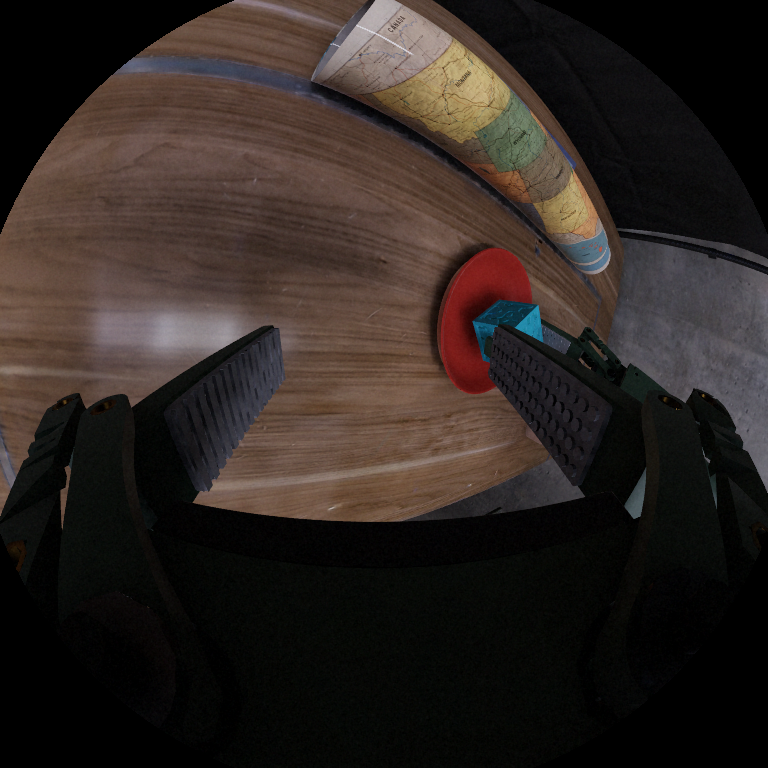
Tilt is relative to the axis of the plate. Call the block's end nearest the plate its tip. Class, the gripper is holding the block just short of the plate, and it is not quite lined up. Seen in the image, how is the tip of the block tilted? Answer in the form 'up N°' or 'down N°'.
down 3.7°

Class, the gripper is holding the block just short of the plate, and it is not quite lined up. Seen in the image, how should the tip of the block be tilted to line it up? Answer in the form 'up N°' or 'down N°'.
up 3.7°

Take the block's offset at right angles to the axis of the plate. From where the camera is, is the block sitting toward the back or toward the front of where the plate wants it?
front

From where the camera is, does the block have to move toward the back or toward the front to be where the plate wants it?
back

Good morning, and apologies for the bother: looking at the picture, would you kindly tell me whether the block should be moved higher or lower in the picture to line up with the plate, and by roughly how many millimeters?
Higher, by 8 mm
